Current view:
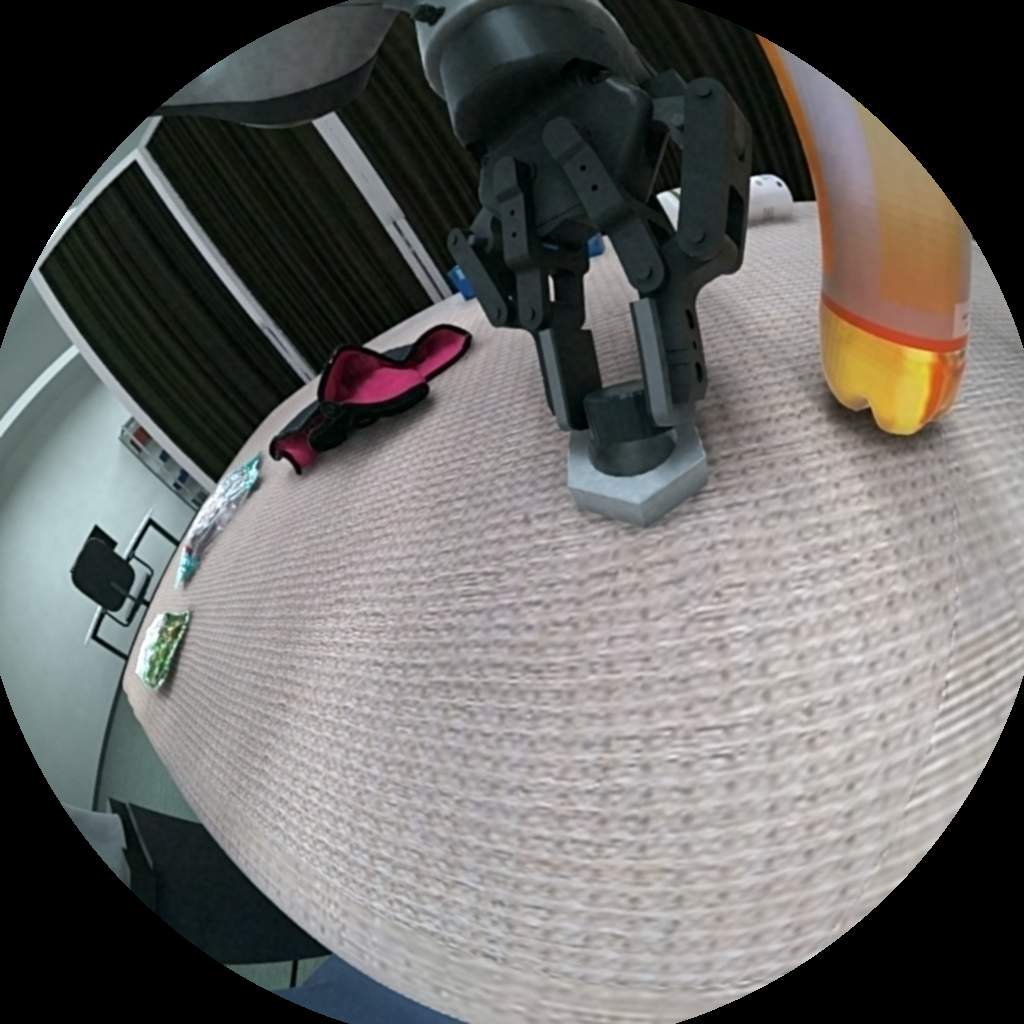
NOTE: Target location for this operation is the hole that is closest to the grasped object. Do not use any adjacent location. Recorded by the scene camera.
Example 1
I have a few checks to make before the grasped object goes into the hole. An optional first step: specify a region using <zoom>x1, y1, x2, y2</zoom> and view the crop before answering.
<zoom>520, 300, 720, 500</zoom>
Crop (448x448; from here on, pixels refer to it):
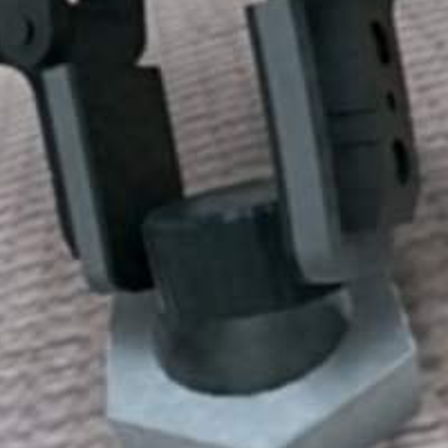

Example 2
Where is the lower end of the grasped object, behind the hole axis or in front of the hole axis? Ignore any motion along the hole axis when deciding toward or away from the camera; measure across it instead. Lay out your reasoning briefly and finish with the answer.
Leading end at (258, 288), hole at (249, 319)
Gap along the axis ≈ 8.0 mm
Pushed straight in, it lands at (269, 324)
Its miss has a component of 10.6 px toward the viewer
Scale that way ≈ 4.02 px/mm
Offset = 10.6 / 4.02 = 2.6 mm
Answer: In front

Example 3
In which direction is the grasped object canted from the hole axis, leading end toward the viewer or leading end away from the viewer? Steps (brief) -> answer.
If it were straight, the grasped object would be seen about 51° from end-on
It's seen about 76° from end-on
Its back end leans 76 - 51 = 25° away from the viewer, so its leading end points toward the viewer
Answer: Toward

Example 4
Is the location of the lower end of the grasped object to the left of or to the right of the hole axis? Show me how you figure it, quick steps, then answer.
Leading end at (258, 288), hole at (249, 319)
Gap along the axis ≈ 8.0 mm
Pushed straight in, it lands at (269, 324)
Its miss has a component of 17.7 px to the right
Scale that way ≈ 5.94 px/mm
Offset = 17.7 / 5.94 = 3.0 mm
Answer: Right
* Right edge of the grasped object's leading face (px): (354, 268)
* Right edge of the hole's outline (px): (347, 291)
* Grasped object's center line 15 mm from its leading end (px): (236, 195)
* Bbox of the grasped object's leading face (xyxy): [162, 259, 356, 321]
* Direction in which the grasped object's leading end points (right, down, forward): [0.30, 0.88, 0.37]
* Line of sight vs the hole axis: 49°
